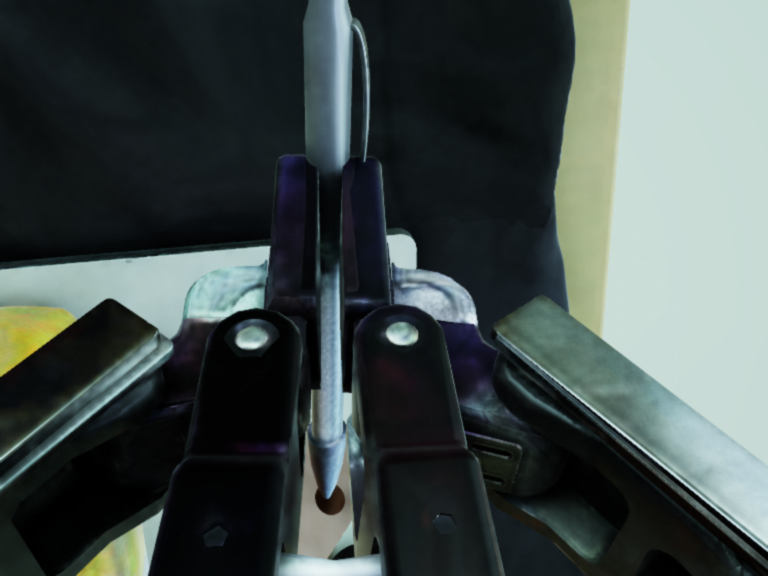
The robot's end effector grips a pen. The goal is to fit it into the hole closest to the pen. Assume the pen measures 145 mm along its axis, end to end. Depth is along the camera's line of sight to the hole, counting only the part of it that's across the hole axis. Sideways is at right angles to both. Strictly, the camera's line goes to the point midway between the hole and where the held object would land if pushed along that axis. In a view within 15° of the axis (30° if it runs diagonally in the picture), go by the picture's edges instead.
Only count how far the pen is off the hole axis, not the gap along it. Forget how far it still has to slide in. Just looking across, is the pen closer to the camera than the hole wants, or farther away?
closer

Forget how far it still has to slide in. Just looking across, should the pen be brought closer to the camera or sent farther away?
farther away

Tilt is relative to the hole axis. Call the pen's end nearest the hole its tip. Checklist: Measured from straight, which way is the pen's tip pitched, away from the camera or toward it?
The tip is pitched 11.7° away from the camera.

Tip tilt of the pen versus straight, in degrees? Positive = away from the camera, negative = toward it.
+11.7°

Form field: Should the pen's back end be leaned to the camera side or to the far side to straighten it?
The back end should be leaned 11.7° to the far side.

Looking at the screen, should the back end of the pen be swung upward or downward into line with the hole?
downward

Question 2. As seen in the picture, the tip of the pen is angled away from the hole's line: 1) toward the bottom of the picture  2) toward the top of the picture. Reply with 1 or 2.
1

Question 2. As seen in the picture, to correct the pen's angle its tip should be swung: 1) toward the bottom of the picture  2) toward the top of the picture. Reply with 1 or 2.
2

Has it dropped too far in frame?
No

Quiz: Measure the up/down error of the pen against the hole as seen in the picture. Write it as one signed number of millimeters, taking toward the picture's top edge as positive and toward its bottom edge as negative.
+1.2 mm
